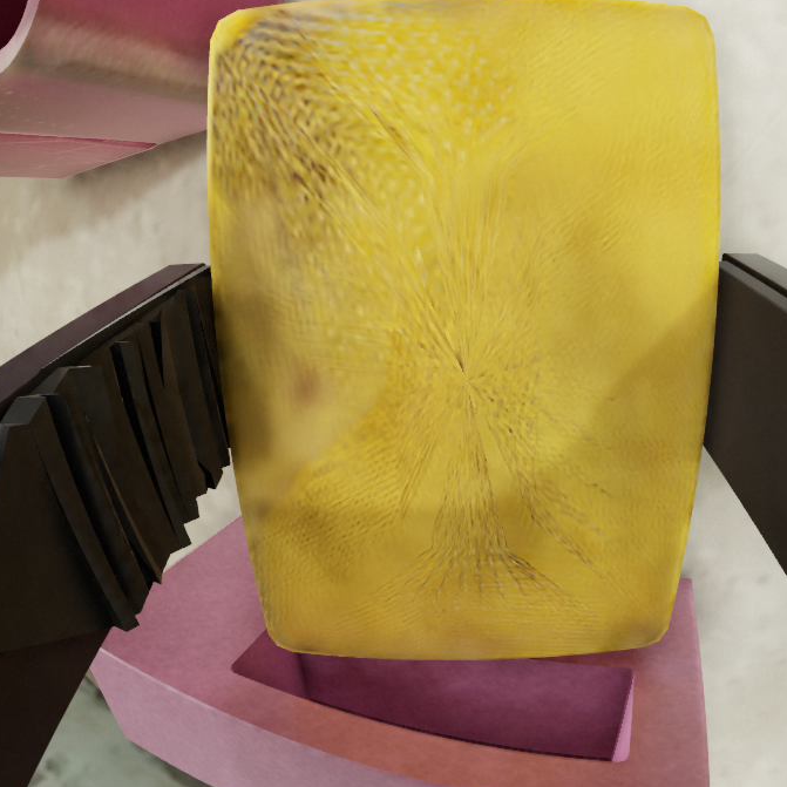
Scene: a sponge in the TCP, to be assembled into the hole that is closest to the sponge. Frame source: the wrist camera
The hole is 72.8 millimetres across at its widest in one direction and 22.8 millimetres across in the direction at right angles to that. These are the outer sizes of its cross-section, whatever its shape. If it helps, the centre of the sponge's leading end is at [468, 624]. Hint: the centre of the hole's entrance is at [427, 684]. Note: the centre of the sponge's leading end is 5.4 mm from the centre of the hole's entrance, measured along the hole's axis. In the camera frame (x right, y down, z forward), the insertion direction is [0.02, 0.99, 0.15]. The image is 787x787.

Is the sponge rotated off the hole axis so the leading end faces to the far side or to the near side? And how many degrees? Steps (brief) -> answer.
Leading end at [468, 624]
50 mm back along its center line: [466, 378]
If it were straight, that would be at [464, 376]
The difference has a component of 1.8 px to the near side
At about 1.76 px/mm, that's 1.8 / 1.76 = 1.0 mm
Its back end leans asin(1.0 / 50) = 1° that way, so its leading end points to the far side
So: far side, 1 degree
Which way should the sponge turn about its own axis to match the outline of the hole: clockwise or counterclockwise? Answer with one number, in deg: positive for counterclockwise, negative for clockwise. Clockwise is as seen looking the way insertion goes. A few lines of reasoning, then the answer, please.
Across its leading end, its midline runs from [290, 616] to [645, 611]
Matched to the hole, that would run from [308, 588] to [652, 644]
So it's rolled about 16° counterclockwise
So: -16
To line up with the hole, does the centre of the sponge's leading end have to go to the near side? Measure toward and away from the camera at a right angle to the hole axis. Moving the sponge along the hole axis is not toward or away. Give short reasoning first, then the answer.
Leading end at [468, 624], hole at [427, 684]
Gap along the axis ≈ 5.4 mm
Pushed straight in, it lands at [468, 643]
Its miss has a component of 39.3 px to the far side
Scale that way ≈ 3.54 px/mm
Offset = 39.3 / 3.54 = 11.1 mm
So: yes
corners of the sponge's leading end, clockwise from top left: [303, 584], [631, 579], [661, 647], [275, 653]
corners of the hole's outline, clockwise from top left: [286, 606], [634, 668], [628, 762], [226, 669]
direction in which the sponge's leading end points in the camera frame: [0.01, 0.98, 0.17]
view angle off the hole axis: 43 degrees
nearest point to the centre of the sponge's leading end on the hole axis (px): [425, 664]
